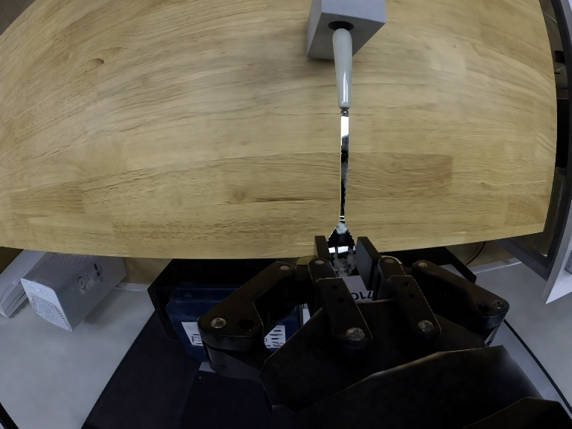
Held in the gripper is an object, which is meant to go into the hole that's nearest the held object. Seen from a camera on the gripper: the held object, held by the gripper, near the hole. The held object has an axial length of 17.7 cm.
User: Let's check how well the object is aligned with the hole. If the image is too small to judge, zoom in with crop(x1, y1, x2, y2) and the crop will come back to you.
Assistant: crop(290, 0, 390, 100)
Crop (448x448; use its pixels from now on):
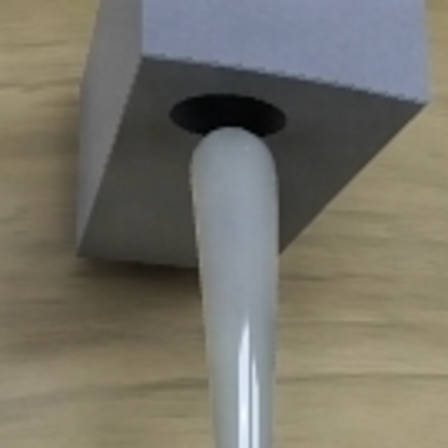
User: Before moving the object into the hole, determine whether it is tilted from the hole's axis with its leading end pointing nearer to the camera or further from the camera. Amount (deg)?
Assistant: 6 degrees further
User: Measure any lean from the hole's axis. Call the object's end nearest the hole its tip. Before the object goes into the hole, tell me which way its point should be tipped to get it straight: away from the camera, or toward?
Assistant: Toward
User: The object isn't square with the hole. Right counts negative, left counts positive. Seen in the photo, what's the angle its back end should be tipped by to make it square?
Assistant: 3°
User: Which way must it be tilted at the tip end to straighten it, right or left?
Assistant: right
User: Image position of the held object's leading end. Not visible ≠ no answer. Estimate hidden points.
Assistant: (231, 131)
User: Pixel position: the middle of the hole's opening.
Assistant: (228, 117)
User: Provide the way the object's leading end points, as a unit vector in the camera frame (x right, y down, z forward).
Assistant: [0.01, -0.98, -0.22]
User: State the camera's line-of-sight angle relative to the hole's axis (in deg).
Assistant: 64
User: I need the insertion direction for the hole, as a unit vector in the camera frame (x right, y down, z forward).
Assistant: [0.04, -0.95, -0.32]
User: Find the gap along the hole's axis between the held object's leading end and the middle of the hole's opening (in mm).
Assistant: 3.5
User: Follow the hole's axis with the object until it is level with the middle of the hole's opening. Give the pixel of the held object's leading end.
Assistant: (231, 113)
